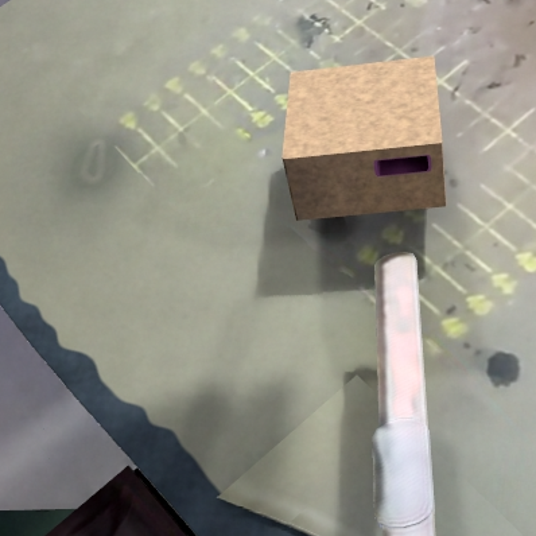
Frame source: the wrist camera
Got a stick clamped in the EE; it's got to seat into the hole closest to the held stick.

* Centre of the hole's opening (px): (402, 165)
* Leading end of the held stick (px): (395, 255)
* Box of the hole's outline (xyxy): [376, 155, 428, 175]
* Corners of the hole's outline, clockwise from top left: (376, 160), (427, 155), (428, 170), (378, 175)
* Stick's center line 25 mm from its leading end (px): (398, 328)
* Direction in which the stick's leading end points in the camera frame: [0.01, -0.77, 0.63]
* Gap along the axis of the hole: 25.1 mm
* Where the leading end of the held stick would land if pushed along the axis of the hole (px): (393, 193)
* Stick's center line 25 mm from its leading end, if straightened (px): (397, 325)

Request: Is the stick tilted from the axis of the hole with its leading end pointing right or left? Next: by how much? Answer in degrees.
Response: 1° left

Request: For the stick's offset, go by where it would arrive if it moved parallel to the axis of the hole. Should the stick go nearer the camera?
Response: Yes

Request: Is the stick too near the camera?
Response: No

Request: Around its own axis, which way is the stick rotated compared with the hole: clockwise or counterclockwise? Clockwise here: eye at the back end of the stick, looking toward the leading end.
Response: Counterclockwise

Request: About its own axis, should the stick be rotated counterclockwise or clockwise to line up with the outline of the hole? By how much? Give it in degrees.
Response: 9° clockwise

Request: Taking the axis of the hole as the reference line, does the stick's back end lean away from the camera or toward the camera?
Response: Away
